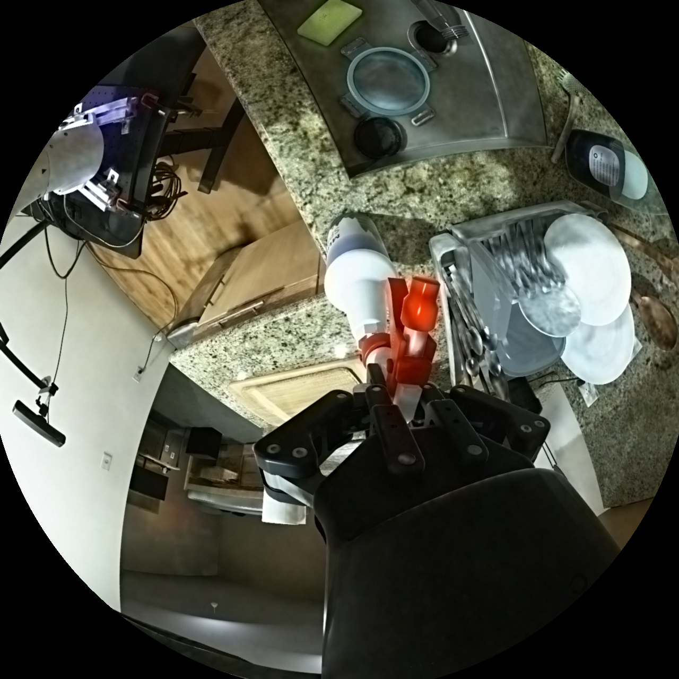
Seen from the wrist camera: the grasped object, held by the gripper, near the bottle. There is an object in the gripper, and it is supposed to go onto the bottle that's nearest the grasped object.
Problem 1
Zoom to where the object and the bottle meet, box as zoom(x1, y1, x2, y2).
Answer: zoom(340, 310, 490, 460)
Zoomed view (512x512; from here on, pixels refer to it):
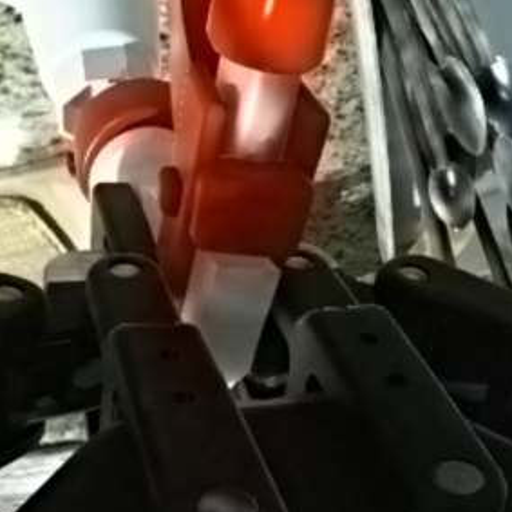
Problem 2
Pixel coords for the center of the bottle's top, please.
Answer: (108, 114)
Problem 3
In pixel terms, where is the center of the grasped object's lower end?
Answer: (139, 138)
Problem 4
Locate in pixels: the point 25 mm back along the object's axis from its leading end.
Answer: (155, 195)
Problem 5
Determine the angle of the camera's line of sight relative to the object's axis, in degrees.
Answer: 31°
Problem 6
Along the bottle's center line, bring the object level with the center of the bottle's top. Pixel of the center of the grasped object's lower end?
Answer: (134, 108)
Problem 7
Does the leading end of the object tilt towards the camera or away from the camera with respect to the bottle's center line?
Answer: Away
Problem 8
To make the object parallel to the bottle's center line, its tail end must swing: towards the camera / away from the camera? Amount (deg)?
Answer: Away, 20°
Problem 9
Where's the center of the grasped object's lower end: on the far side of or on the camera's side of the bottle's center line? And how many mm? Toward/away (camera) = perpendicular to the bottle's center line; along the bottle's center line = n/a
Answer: Camera's side, 0.5 mm
